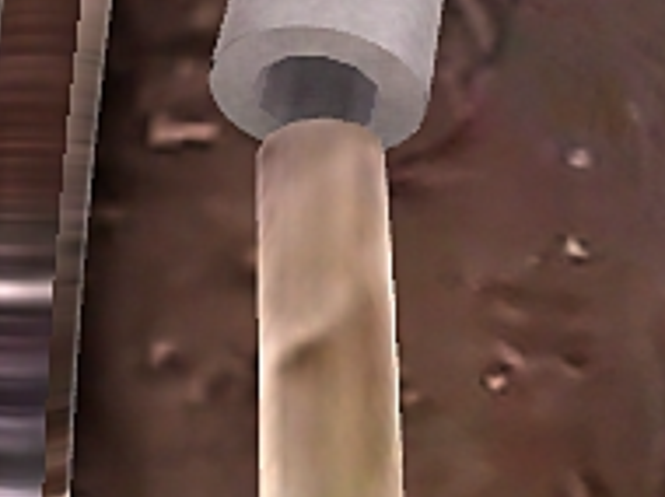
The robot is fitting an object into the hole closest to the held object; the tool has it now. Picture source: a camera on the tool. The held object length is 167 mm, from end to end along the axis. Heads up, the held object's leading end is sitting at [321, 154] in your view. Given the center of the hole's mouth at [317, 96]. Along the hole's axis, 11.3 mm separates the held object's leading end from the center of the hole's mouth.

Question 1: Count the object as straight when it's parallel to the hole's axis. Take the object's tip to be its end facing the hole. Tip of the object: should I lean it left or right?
Right.
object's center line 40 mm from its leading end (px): [329, 395]
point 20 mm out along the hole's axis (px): [296, 197]
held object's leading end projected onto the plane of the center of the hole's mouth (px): [332, 98]
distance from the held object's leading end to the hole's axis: 2.3 mm
